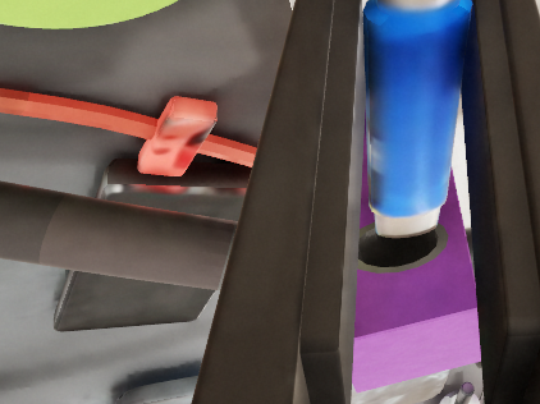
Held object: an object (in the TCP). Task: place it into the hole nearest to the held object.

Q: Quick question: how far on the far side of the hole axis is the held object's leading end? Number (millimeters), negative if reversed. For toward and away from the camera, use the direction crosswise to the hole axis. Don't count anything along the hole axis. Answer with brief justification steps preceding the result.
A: Leading end at (406, 227), hole at (396, 243)
Gap along the axis ≈ 2.3 mm
Pushed straight in, it lands at (407, 232)
Its miss has a component of 7.0 px away from the camera
Scale that way ≈ 4.2 px/mm
Offset = 7.0 / 4.2 = 1.7 mm
Answer: 1.7
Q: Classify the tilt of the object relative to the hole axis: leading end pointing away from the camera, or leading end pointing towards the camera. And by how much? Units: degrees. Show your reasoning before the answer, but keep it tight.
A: If it were straight, the object would be seen about 27° from end-on
It's seen about 14° from end-on
Its rear end leans 27 - 14 = 13° towards the camera, so its leading end points away from the camera
Answer: 13° away
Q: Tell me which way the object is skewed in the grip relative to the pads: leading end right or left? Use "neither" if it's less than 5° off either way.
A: neither
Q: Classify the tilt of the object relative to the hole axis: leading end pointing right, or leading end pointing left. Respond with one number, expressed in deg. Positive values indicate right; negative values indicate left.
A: -4
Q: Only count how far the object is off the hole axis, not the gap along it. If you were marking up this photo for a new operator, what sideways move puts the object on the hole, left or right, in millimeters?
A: Left, 3.1 mm
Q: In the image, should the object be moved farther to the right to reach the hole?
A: No
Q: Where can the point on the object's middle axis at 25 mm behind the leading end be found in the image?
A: (408, 194)
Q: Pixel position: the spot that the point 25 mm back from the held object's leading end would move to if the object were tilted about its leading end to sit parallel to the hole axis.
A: (393, 169)
